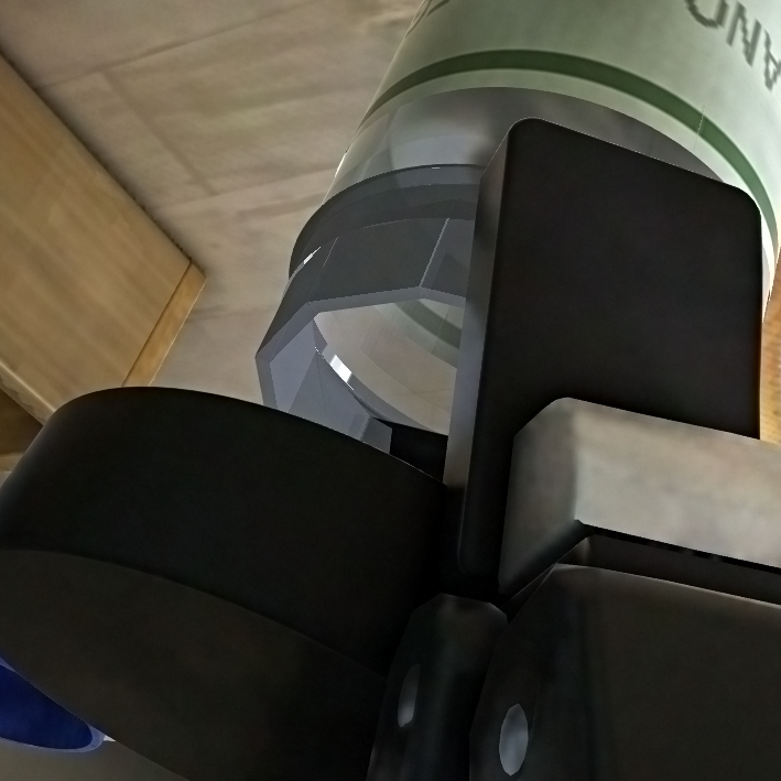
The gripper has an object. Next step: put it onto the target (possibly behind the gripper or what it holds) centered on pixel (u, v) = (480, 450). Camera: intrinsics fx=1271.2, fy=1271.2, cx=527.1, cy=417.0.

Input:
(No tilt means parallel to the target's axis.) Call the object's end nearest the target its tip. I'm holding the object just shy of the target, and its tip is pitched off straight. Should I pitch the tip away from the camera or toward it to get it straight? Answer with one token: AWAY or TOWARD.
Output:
AWAY
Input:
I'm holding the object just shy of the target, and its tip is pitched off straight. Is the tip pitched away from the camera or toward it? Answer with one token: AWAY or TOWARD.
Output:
TOWARD
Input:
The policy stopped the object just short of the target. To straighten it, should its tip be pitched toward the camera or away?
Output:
Its tip should be pitched away from the camera.
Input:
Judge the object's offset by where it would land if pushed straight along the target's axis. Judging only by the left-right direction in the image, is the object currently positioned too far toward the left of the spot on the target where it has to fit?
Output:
Yes
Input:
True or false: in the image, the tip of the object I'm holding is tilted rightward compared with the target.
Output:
True
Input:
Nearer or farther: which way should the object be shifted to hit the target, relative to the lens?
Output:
Farther
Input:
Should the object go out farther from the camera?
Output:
Yes
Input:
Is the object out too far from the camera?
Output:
No
